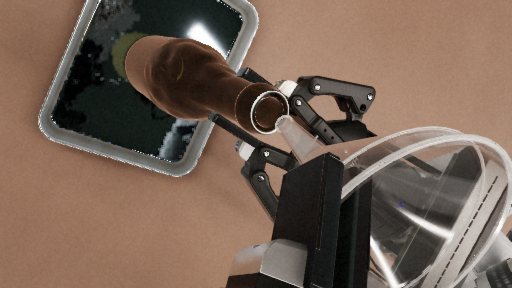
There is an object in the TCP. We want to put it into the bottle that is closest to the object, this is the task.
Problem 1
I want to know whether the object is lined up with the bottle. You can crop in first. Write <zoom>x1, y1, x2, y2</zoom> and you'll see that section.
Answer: <zoom>230, 70, 330, 170</zoom>
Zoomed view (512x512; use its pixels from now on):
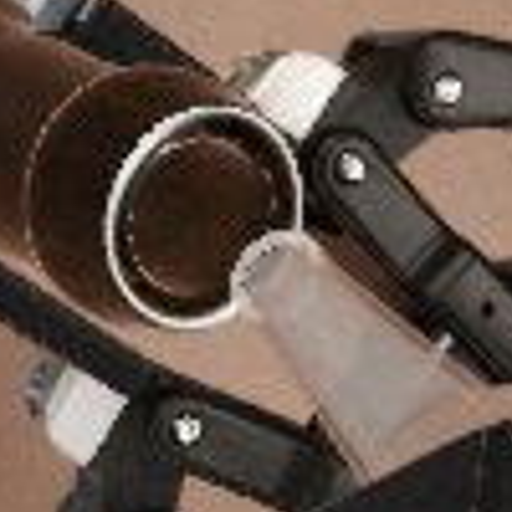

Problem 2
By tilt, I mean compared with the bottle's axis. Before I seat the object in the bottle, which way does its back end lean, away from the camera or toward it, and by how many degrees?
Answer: Toward the camera, by 2.5 degrees.

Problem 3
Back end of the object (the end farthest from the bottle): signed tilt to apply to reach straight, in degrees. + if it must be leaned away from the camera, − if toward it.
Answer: 2.5°

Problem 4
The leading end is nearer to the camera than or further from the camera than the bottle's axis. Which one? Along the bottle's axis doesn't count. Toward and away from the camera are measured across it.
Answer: further

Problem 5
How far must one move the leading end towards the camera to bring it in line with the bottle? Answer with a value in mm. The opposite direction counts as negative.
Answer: 11

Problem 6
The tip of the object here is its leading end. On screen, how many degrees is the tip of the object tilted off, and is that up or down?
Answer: 13.6°, up

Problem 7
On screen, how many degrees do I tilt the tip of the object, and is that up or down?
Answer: 13.6°, down

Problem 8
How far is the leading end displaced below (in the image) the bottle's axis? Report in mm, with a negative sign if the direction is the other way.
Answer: 3

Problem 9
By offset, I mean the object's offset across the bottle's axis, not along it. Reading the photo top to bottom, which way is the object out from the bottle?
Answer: Toward the bottom

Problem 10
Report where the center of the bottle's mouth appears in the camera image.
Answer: (205, 219)

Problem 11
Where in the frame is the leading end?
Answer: (274, 275)

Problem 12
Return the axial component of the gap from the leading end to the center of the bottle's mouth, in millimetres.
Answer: 3 mm

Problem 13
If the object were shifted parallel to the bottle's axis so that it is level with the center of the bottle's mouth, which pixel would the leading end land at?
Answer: (263, 269)
